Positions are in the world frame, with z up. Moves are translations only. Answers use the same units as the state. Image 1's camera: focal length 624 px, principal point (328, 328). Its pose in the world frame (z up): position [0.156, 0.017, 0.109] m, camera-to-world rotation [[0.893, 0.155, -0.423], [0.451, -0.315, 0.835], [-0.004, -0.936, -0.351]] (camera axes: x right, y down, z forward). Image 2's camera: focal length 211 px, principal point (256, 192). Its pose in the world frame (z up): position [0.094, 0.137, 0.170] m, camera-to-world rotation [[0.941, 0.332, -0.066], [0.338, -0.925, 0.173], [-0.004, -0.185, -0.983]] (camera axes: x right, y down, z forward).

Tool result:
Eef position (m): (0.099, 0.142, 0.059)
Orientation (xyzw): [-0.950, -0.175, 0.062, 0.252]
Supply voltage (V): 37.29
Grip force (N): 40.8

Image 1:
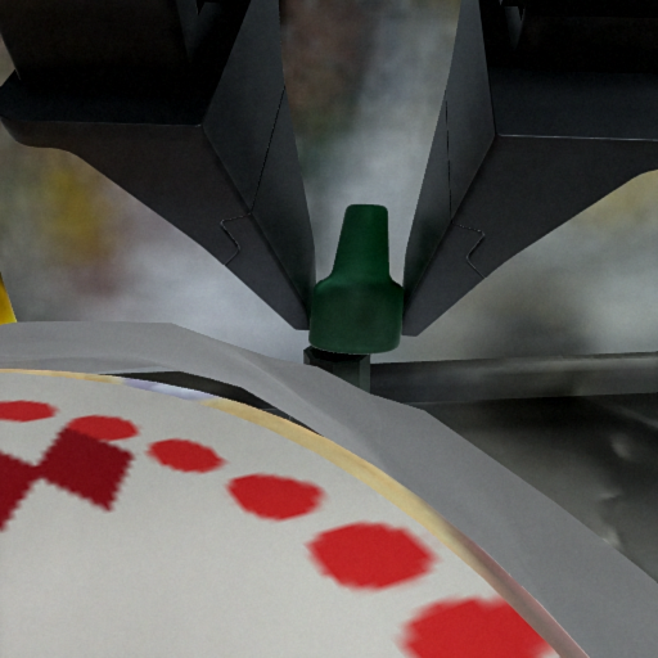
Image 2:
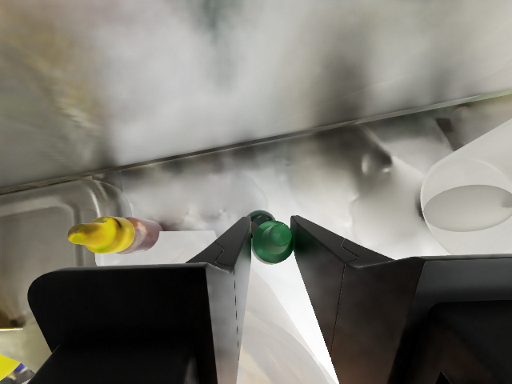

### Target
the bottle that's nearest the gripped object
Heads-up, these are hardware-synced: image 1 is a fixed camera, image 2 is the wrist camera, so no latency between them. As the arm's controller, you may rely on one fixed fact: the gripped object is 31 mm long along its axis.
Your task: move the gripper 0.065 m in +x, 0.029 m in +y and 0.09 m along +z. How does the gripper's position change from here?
(0.065, 0.029, 0.090)

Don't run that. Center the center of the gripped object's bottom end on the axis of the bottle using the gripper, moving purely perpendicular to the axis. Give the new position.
(0.091, 0.149, 0.059)
